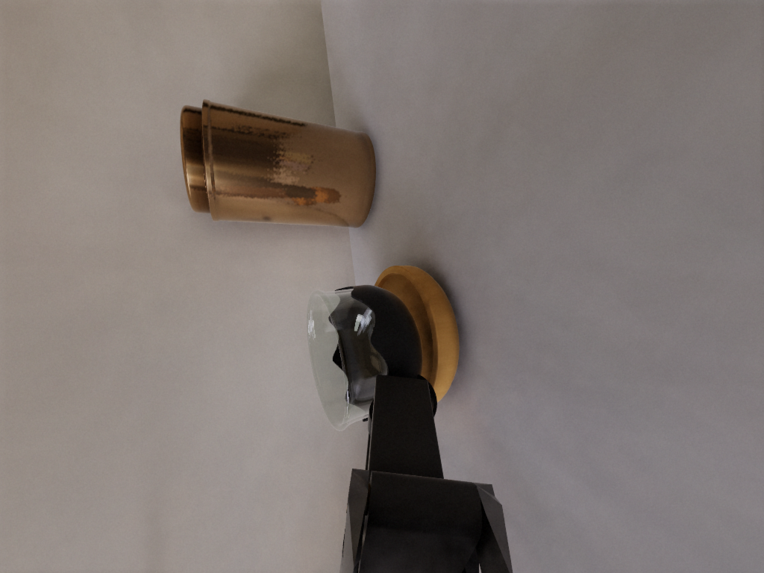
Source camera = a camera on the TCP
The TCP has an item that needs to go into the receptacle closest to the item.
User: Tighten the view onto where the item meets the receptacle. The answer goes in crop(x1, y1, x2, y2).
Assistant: crop(270, 190, 550, 470)
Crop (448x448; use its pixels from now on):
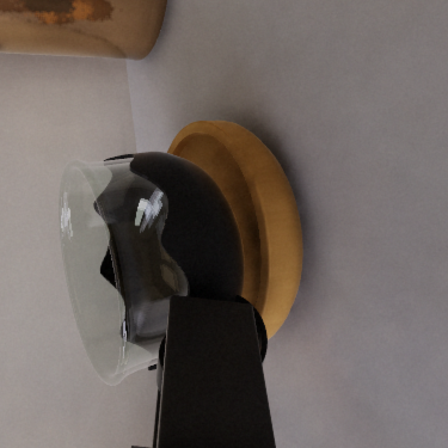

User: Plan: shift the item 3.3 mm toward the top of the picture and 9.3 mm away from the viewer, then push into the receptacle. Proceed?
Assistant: Not yet. Tilt the item's back end 4° toward the top of the picture, pivoting on its leading end. Then make that move, and guide it straight in.
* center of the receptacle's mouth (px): (201, 233)
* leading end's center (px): (205, 241)
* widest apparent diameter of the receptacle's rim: 209 px
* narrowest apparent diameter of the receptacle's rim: 94 px
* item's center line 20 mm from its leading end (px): (158, 252)
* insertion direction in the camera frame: [0.90, -0.05, 0.43]
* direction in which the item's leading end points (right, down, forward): [0.89, -0.12, 0.44]
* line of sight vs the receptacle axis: 63°
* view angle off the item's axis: 63°
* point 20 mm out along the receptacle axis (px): (156, 239)
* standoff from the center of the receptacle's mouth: 3.3 mm
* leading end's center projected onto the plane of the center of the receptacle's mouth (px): (212, 240)
